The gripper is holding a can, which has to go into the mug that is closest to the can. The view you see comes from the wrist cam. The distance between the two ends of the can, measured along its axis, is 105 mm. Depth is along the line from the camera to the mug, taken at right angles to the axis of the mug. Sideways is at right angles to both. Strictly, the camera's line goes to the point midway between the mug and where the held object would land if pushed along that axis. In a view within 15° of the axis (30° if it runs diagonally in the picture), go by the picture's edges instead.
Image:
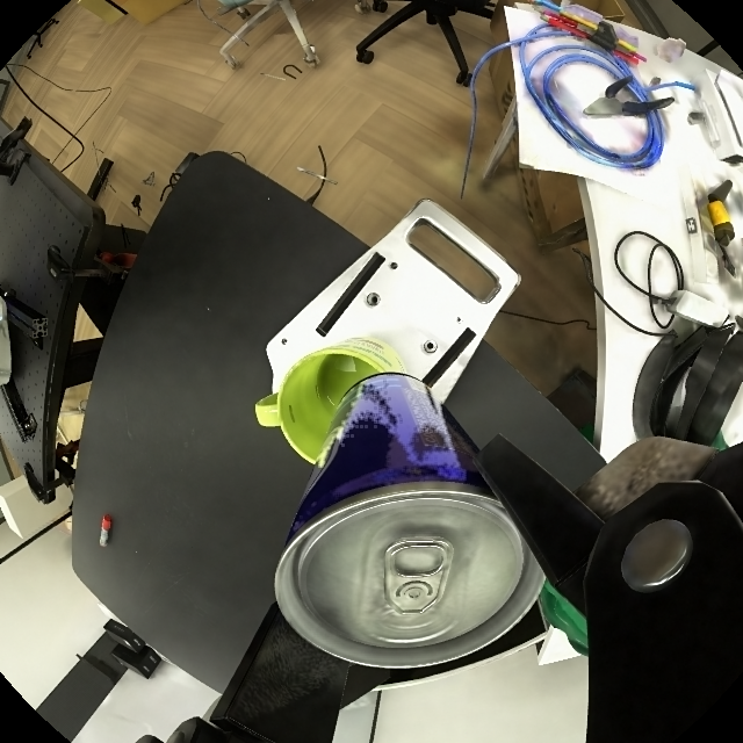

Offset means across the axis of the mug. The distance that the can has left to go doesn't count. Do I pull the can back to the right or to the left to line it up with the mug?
left
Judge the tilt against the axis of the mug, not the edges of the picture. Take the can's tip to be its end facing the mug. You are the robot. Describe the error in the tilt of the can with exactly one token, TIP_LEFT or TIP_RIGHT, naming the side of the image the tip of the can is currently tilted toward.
TIP_LEFT
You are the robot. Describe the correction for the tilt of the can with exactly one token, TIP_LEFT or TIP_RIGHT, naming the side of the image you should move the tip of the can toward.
TIP_RIGHT
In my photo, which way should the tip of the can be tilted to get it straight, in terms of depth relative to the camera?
Toward the camera
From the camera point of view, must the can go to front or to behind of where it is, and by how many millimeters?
To behind, 30 mm
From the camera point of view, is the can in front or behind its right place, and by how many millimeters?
In front, 30 mm
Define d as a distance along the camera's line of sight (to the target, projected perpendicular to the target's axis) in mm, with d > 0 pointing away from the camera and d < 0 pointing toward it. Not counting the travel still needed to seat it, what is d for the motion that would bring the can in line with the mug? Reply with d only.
30
